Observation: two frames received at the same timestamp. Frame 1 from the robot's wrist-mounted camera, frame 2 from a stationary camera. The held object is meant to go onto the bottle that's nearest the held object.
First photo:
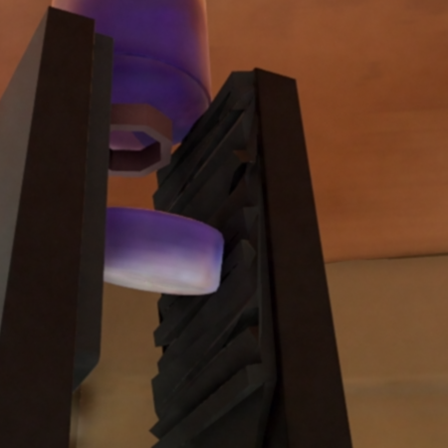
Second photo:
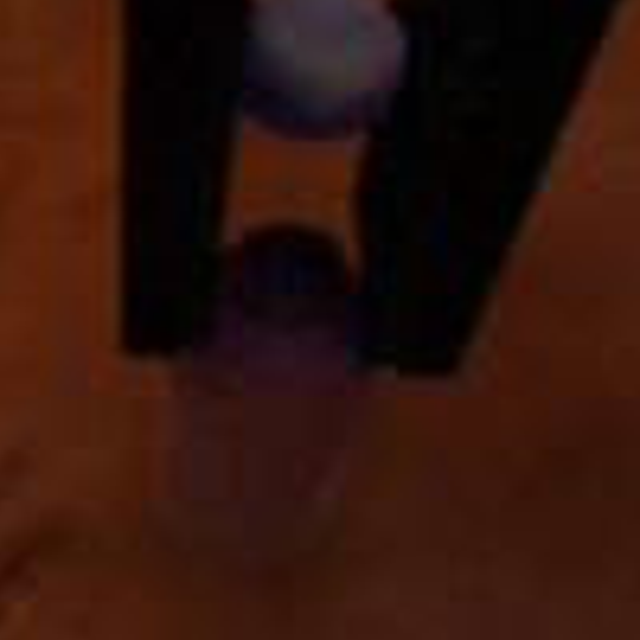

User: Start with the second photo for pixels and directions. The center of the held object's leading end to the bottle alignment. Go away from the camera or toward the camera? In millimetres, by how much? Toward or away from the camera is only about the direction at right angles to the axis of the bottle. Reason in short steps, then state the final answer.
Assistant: The second photo: leading end at [310, 78], bottle at [290, 263]
The first photo: leading end at [155, 223], bottle at [126, 151]
Let g be the gap along the axis, d the offset away from the second photo's camera, and s the offset to the right in the second photo
s ≈ -2.0 mm
In the second photo it looks 19.9 mm out along the axis: 0.68 g + 0.73 d + 0.01 s = 19.9
In the first photo it looks 8.8 mm out along the axis: 0.81 g - 0.5 d + 0.3 s = 8.8
Solving: g = 18.1 mm, d = 10.5 mm
Answer: Toward, 10.5 mm
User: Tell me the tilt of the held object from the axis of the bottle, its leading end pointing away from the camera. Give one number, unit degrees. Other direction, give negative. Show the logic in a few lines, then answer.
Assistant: If it were straight, the held object would be seen about 51° from end-on
It's seen about 30° from end-on
Its back end leans 51 - 30 = 21° toward the camera, so its leading end points away from the camera
Answer: 21
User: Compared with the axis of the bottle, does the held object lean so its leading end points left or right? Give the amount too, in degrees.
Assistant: Left, 3 degrees
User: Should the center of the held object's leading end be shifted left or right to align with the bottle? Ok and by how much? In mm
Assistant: Right, 2.0 mm
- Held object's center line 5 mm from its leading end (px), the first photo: [149, 263]
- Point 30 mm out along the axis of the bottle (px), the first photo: [121, 352]
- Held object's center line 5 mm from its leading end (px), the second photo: [317, 55]
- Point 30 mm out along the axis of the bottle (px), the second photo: [336, 53]
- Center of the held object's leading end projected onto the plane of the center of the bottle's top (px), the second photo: [286, 195]
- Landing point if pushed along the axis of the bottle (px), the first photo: [155, 108]
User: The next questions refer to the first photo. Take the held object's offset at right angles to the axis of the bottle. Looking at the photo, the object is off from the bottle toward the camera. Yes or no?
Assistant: Yes
